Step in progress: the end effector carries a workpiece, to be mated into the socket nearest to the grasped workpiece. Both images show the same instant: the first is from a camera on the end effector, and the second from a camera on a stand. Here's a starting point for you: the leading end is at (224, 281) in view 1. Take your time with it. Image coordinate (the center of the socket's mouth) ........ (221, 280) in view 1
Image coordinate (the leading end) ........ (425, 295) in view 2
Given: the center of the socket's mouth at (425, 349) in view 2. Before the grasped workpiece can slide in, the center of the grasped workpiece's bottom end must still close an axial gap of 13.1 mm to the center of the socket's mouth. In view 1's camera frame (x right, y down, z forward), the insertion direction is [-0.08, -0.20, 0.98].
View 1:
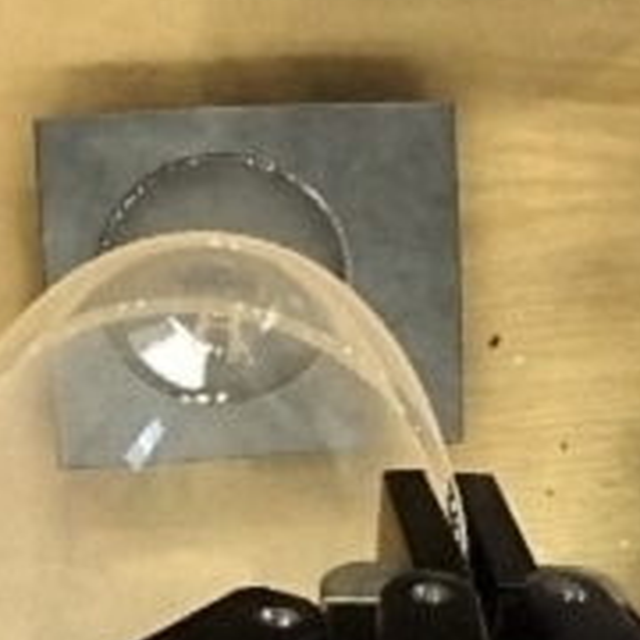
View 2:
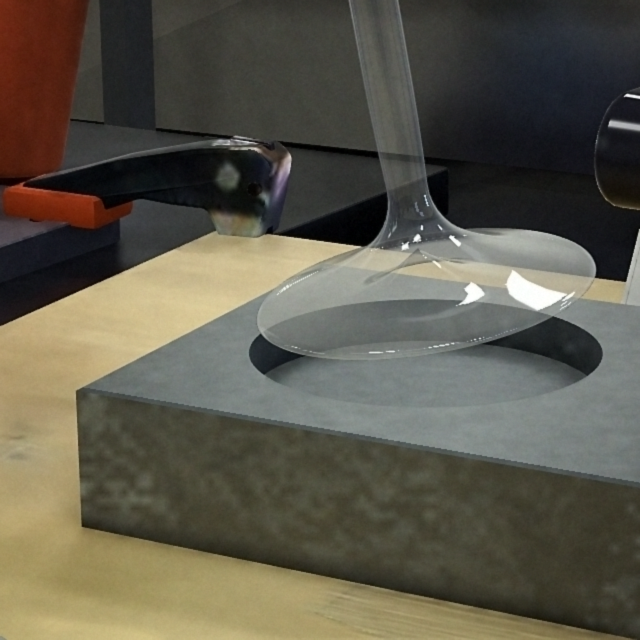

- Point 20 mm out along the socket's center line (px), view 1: (227, 284)
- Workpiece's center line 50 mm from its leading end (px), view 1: (219, 317)
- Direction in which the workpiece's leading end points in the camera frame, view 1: [0.04, -0.32, 0.95]
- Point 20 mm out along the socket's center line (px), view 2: (425, 267)
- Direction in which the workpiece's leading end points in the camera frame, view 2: [0.17, 0.93, 0.34]
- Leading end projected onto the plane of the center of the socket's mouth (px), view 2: (425, 349)
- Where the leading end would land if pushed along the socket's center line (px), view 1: (221, 278)
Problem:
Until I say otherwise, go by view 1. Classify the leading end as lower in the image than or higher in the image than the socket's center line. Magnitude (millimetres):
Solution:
0 mm
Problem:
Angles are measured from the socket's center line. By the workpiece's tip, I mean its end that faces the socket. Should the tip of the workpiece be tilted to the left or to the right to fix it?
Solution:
The tip should be tilted to the left.
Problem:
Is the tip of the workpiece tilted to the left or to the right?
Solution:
The tip is tilted to the right.
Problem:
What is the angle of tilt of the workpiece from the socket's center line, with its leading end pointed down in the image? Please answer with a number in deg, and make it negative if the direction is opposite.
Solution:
-7.3
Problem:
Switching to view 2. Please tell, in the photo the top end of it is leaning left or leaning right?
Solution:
left
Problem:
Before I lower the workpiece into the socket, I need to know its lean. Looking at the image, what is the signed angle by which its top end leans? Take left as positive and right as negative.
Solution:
9.3°
